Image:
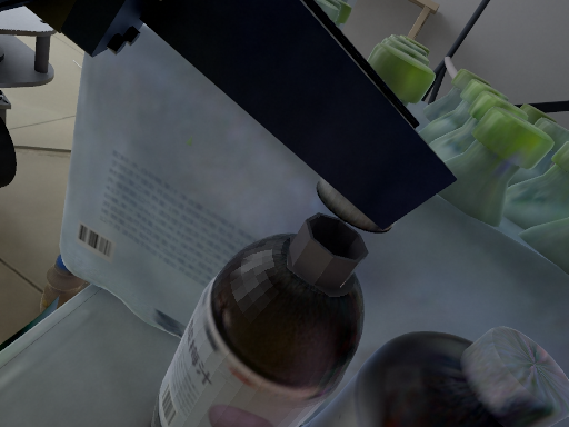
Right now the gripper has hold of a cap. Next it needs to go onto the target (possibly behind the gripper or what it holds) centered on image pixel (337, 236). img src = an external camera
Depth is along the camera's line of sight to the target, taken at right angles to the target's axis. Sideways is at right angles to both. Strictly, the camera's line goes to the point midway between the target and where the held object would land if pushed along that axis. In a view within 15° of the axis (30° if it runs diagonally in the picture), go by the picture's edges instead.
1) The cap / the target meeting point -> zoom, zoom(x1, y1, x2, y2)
zoom(270, 140, 430, 300)
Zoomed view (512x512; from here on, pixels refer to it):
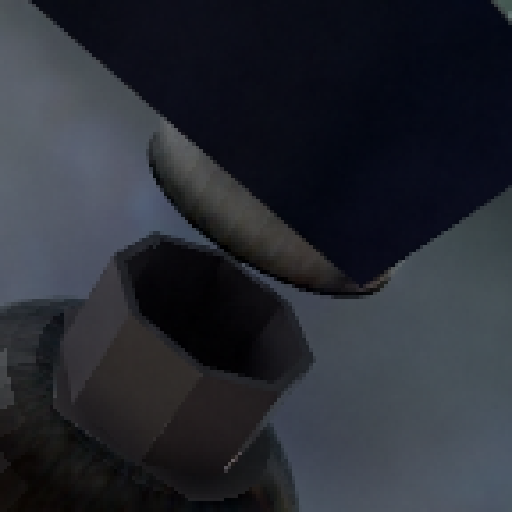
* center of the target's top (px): (214, 308)
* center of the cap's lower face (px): (270, 203)
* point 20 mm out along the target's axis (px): (305, 176)
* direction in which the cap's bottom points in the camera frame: [-0.39, 0.75, 0.53]
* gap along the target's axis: 11.6 mm
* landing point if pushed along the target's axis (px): (222, 275)

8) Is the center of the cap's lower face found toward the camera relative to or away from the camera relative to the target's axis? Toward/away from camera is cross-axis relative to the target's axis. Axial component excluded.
away

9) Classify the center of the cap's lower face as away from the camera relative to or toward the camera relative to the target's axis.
away

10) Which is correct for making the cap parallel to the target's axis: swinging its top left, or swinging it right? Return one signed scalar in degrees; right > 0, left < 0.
1
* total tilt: 1 degree
